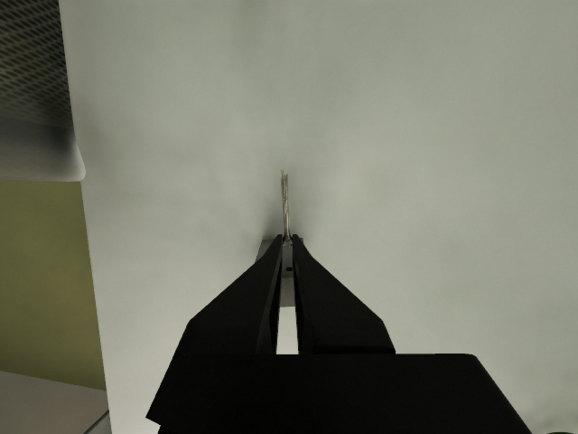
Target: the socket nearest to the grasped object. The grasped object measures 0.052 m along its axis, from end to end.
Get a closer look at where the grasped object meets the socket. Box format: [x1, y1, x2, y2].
[240, 200, 340, 300]
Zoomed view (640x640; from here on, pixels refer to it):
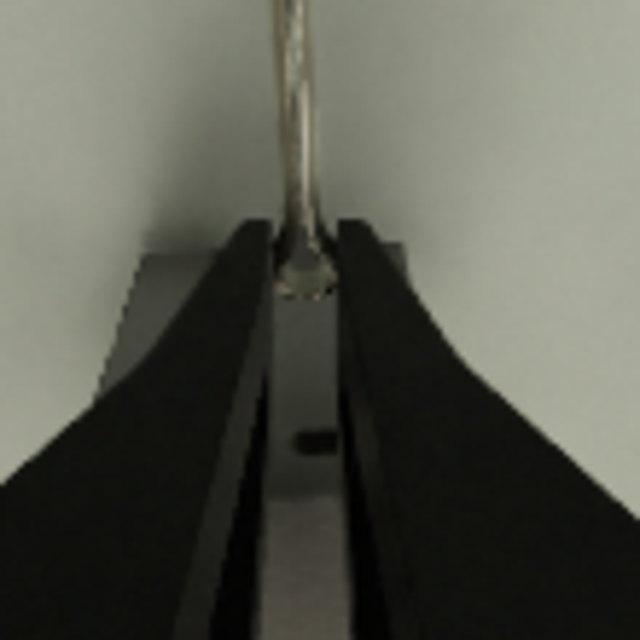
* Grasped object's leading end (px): (306, 295)
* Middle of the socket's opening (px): (331, 441)
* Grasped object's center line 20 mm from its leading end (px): (298, 138)
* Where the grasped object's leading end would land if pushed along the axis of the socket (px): (315, 451)
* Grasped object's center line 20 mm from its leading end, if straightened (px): (295, 117)
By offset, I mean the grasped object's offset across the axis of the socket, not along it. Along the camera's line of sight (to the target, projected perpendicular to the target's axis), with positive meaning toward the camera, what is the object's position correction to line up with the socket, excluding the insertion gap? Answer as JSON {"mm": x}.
{"mm": -2}
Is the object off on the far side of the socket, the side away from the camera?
No
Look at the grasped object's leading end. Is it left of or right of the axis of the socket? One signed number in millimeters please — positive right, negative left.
-2
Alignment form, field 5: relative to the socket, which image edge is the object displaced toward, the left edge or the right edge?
Left edge
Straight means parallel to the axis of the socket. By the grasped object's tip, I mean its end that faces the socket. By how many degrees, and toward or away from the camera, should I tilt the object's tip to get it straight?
14 degrees, toward the camera.
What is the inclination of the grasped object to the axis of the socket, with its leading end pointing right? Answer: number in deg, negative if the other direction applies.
-1
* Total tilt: 14 degrees
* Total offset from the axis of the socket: 2 mm
